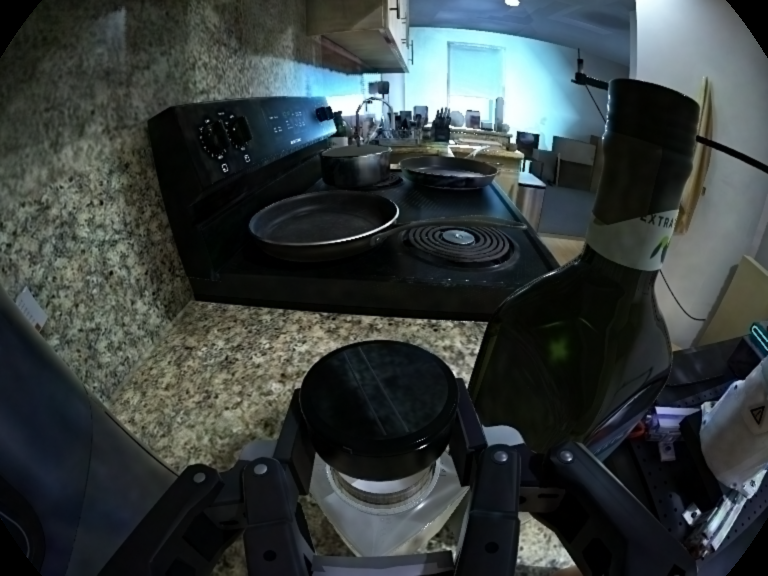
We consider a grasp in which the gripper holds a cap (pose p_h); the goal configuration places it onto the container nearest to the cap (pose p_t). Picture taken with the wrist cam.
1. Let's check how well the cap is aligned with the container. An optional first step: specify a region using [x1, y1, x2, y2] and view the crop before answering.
[240, 290, 480, 530]
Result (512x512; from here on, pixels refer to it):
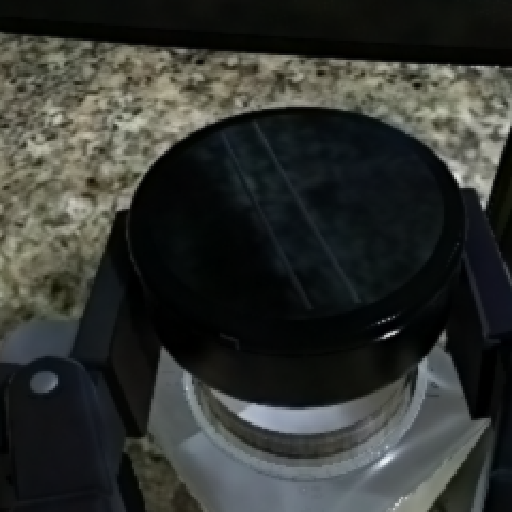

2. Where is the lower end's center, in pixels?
[299, 277]

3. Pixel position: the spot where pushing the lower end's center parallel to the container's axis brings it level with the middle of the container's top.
[302, 336]

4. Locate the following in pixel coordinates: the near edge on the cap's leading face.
[306, 411]

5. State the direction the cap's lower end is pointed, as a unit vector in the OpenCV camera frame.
[0.02, 0.90, 0.44]

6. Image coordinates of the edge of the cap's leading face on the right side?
[450, 266]

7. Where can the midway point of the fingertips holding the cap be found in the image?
[298, 230]

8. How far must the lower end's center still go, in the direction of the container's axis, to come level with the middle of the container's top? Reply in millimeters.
23.9 mm

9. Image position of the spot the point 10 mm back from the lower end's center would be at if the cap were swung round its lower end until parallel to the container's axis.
[297, 246]

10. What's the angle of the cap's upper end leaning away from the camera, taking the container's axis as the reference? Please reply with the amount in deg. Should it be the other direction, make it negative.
8

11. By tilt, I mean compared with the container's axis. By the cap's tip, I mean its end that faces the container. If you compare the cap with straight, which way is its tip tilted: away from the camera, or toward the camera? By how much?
Toward the camera, 8 degrees

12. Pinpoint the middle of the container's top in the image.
[303, 332]

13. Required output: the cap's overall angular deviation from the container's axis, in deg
8 degrees
